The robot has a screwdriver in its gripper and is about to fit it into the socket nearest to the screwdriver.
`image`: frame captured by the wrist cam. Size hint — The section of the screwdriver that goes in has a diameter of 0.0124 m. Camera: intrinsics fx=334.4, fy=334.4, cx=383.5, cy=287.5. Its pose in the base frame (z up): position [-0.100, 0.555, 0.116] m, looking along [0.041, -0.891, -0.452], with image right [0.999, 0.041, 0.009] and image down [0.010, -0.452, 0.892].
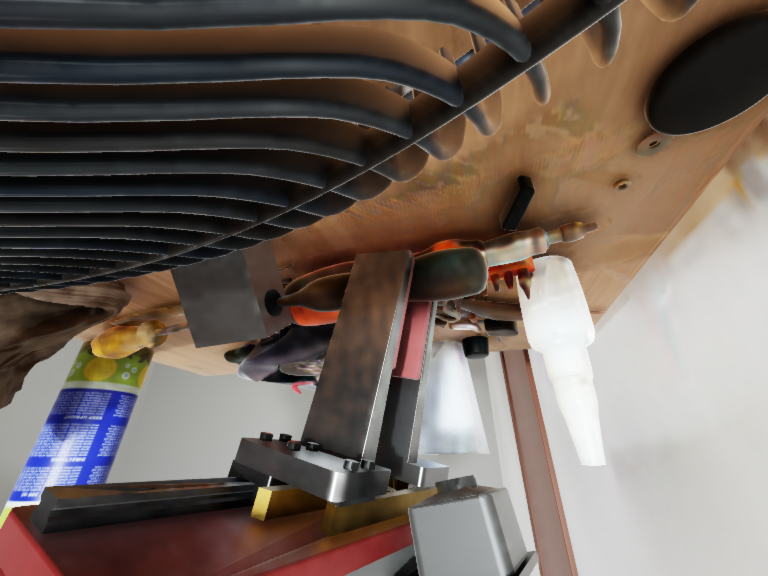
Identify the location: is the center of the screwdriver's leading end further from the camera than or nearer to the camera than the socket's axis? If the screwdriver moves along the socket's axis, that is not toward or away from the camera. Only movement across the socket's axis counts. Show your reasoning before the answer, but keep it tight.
Leading end at [279, 302], socket at [273, 302]
Gap along the axis ≈ 0.2 mm
Pushed straight in, it lands at [278, 302]
Its miss has a component of 4.7 px further from the camera
Scale that way ≈ 1.23 px/mm
Offset = 4.7 / 1.23 = 3.8 mm
So: Further
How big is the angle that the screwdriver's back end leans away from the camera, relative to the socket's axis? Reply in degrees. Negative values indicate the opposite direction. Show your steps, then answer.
If it were straight, the screwdriver would be seen about 54° from end-on
It's seen about 44° from end-on
Its back end leans 54 - 44 = 10° nearer to the camera, so its leading end points further from the camera
So: -10
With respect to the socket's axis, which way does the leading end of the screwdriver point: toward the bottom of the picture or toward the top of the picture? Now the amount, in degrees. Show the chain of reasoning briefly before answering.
Leading end at [279, 302]
50 mm back along its center line: [360, 288]
If it were straight, that would be at [369, 285]
The difference has a component of 1.5 px toward the bottom of the picture
At about 2.21 px/mm, that's 1.5 / 2.21 = 0.7 mm
Its back end leans asin(0.7 / 50) = 1° that way, so its leading end points toward the top of the picture
So: Up, 1 degree
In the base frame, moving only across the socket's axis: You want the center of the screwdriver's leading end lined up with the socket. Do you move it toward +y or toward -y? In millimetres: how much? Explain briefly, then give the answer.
Move toward the bottom of the picture ≈ -0.2 mm, along [0.19, -0.45, 0.87]
Move further from the camera ≈ -3.9 mm, along [0.34, -0.80, -0.49]
y: -0.2 × -0.45 + -3.9 × -0.8 = 3.2 mm
So: +y, 3.2 mm
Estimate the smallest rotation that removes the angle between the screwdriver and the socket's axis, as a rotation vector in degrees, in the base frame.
[-2, 5, -9]
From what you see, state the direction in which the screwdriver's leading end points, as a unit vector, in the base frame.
[-0.84, -0.53, -0.10]
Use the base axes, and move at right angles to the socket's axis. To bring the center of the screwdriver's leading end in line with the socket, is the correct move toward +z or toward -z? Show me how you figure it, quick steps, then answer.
Move toward the bottom of the picture ≈ -0.2 mm, along [0.19, -0.45, 0.87]
Move further from the camera ≈ -3.9 mm, along [0.34, -0.80, -0.49]
z: -0.2 × 0.87 + -3.9 × -0.49 = 1.7 mm
So: +z
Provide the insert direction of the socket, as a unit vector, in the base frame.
[-0.92, -0.39, 0.00]
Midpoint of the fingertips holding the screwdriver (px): [399, 271]
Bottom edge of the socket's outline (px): [276, 316]
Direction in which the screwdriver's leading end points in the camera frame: [-0.86, 0.14, 0.48]
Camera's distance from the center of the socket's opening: 17.6 cm
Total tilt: 11 degrees
